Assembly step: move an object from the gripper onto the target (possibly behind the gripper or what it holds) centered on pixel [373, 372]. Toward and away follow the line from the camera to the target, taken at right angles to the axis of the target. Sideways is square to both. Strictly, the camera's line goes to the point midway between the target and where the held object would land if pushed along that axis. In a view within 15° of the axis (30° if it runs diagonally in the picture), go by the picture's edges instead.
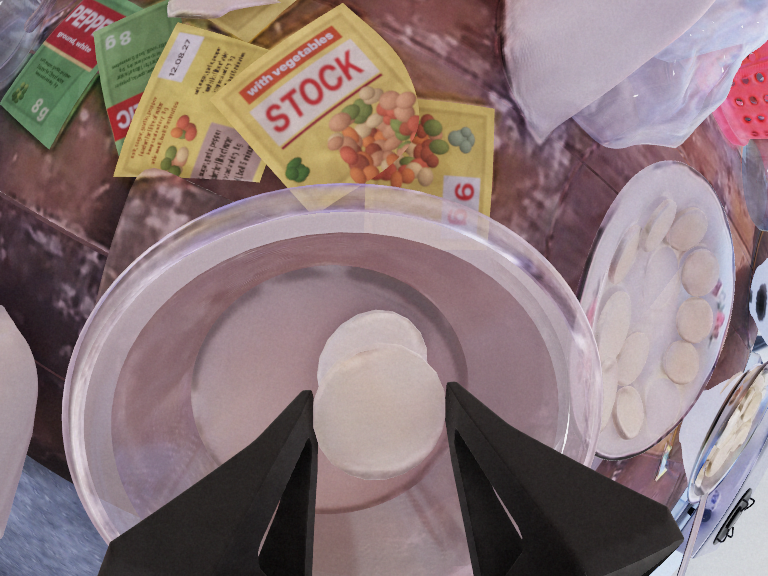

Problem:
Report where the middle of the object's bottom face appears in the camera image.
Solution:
x=380, y=413
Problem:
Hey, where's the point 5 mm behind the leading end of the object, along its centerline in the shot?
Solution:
x=383, y=420
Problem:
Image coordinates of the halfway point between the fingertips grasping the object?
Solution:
x=380, y=402
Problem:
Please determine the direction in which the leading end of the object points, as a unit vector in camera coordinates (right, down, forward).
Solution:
[-0.22, -0.15, 0.96]
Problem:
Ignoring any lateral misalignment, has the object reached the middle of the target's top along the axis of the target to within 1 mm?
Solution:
No
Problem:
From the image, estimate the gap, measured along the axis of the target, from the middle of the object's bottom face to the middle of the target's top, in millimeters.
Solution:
40.1 mm
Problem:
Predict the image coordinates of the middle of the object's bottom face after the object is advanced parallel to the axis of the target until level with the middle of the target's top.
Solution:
x=359, y=366
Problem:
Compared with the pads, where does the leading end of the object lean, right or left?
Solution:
Left
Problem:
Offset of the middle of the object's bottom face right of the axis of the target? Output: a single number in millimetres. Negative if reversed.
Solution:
-4.3
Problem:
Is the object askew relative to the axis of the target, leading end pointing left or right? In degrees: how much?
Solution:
0 degrees
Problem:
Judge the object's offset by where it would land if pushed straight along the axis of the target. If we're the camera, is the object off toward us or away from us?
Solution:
toward us
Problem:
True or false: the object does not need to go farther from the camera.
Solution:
False
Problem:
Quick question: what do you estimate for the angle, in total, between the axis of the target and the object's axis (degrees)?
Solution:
1 degree
